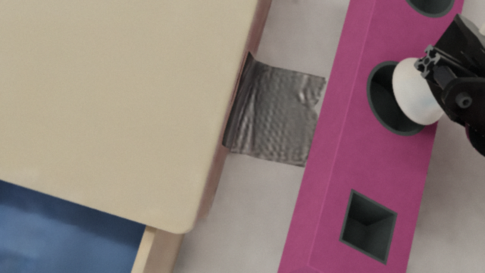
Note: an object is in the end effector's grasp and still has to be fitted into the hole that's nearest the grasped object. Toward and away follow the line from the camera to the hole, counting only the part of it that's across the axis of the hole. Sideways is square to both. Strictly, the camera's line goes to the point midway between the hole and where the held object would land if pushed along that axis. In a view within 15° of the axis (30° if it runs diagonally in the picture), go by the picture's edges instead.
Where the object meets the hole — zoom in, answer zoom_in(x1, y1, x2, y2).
zoom_in(335, 10, 485, 160)
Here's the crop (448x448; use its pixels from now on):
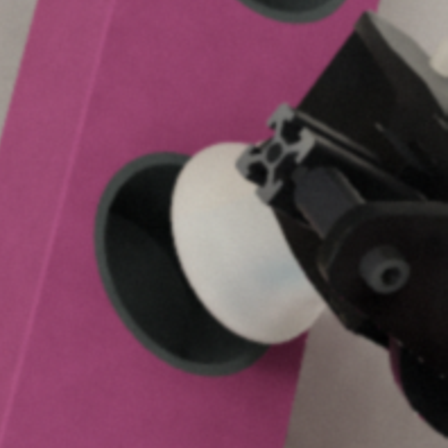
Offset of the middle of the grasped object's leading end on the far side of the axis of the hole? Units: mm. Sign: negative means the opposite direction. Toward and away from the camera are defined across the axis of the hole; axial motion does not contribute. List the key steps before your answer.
Leading end at [244, 245], hole at [190, 263]
Gap along the axis ≈ 8.0 mm
Pushed straight in, it lands at [209, 263]
Its miss has a component of 16.8 px farther from the camera
Scale that way ≈ 5.12 px/mm
Offset = 16.8 / 5.12 = 3.3 mm
Answer: 3.3
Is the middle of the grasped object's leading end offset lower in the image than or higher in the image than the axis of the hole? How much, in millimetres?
Lower, 1.3 mm
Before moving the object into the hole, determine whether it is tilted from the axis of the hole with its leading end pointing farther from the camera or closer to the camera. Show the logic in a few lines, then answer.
Leading end at [244, 245]
10 mm back along its center line: [294, 223]
If it were straight, that would be at [288, 222]
The difference has a component of 5.9 px farther from the camera
At about 5.14 px/mm, that's 5.9 / 5.14 = 1.1 mm
Its back end leans asin(1.1 / 10) = 6° that way, so its leading end points closer to the camera
Answer: Closer
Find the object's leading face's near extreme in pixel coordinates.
[184, 278]
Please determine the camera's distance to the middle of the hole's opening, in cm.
55.0 cm
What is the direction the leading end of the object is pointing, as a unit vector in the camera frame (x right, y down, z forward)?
[-0.61, 0.29, 0.74]
